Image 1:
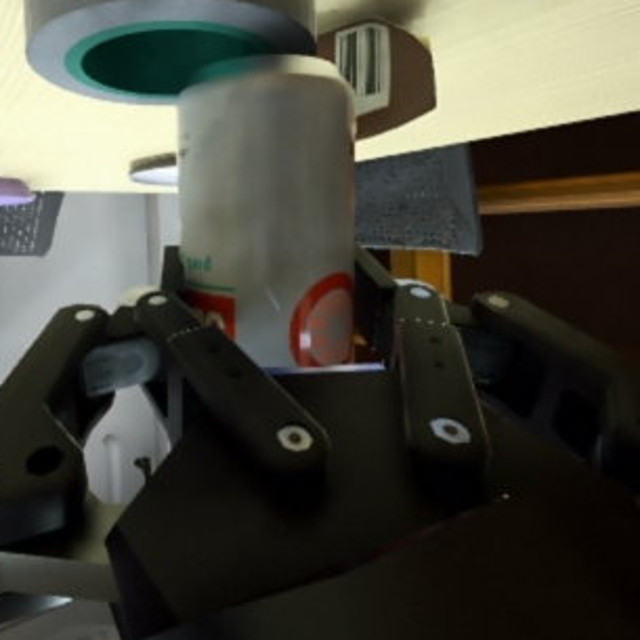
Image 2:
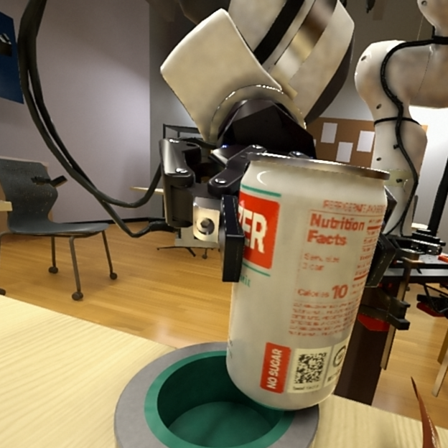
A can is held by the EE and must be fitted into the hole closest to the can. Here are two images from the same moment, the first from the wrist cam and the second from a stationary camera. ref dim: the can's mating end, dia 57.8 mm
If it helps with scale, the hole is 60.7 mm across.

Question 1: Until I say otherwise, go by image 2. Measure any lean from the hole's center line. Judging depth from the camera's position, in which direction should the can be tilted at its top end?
Away from the camera's position
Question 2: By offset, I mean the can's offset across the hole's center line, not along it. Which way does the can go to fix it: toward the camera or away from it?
Toward the camera, 11.9 mm.
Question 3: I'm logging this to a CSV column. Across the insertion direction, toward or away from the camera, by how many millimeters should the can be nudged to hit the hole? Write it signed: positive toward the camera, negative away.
11.9
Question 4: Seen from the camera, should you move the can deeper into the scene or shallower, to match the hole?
Shallower
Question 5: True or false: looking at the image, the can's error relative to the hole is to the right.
True
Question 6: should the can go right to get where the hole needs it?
no
